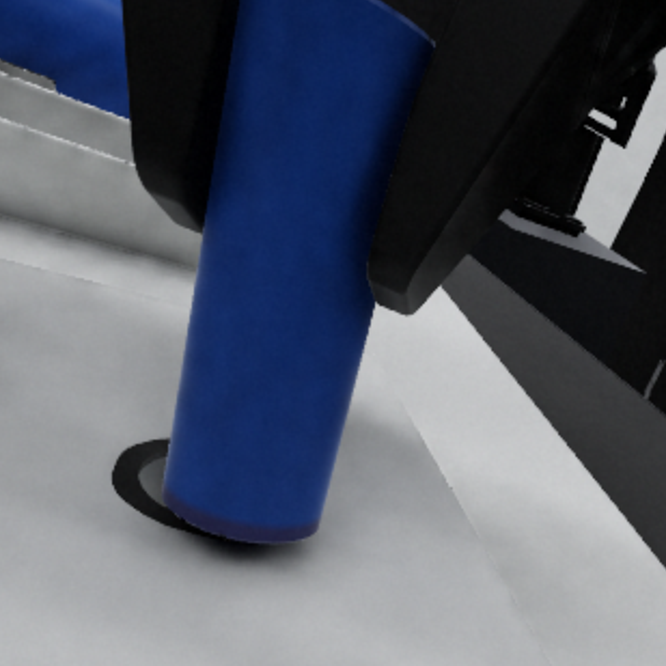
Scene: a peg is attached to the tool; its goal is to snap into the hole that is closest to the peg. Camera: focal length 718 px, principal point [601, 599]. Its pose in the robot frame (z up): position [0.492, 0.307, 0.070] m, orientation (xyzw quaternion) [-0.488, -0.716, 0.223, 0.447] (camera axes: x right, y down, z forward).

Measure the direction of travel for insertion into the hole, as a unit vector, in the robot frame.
[0.00, 0.00, -1.00]
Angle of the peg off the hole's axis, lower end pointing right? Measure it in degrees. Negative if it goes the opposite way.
0
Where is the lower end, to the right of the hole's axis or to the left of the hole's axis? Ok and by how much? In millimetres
2.7 mm right
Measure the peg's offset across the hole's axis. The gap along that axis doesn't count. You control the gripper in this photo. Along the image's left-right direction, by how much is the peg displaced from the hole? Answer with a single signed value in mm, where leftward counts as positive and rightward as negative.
-2.7 mm
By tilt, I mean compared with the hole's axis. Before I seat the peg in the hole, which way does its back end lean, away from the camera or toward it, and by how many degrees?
Away from the camera, by 9 degrees.
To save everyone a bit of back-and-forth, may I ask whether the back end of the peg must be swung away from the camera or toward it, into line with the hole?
Toward
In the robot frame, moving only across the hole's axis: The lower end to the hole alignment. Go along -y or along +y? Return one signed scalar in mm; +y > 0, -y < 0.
-5.9
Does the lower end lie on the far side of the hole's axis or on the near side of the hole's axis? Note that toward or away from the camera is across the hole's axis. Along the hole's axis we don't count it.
near side
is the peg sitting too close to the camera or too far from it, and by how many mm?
too close to the camera, 8.2 mm
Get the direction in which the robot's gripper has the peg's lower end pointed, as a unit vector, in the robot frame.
[0.15, 0.07, -0.99]
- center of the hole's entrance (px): [221, 486]
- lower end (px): [243, 512]
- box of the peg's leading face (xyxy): [160, 480, 318, 546]
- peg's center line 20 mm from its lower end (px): [279, 338]
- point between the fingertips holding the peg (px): [303, 268]
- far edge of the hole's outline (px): [229, 451]
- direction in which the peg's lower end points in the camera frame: [-0.37, 0.85, 0.37]
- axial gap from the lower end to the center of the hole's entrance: 2.3 mm
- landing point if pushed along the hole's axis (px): [240, 528]
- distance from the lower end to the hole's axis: 8.6 mm
